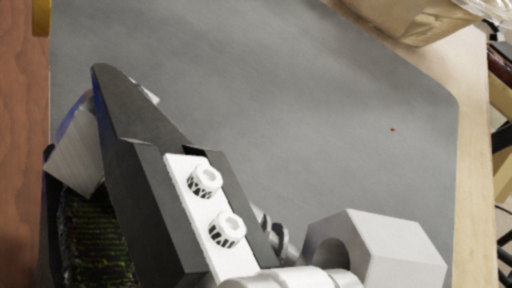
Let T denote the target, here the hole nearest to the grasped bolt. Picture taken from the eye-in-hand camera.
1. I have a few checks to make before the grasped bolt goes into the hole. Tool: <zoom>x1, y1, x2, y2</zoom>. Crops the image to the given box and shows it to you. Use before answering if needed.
<zoom>240, 148, 380, 288</zoom>
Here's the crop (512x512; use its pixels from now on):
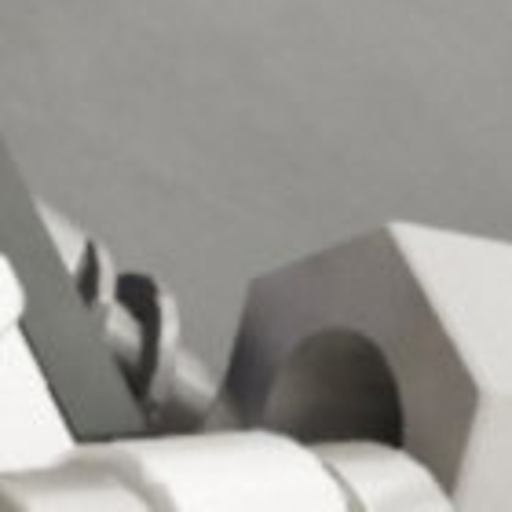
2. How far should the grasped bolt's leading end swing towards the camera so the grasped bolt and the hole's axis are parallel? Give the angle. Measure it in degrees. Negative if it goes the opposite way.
-17
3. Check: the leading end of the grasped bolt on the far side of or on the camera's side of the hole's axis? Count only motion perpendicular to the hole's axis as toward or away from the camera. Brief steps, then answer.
Leading end at (224, 440), hole at (328, 438)
Gap along the axis ≈ 2.2 mm
Pushed straight in, it lands at (251, 444)
Its miss has a component of 76.1 px away from the camera
Scale that way ≈ 9.7 px/mm
Offset = 76.1 / 9.7 = 7.8 mm
Answer: Far side
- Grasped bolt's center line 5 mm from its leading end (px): (162, 398)
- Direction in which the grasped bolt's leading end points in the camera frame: [0.81, 0.57, 0.13]
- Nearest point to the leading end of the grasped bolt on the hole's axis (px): (300, 435)
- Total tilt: 30 degrees
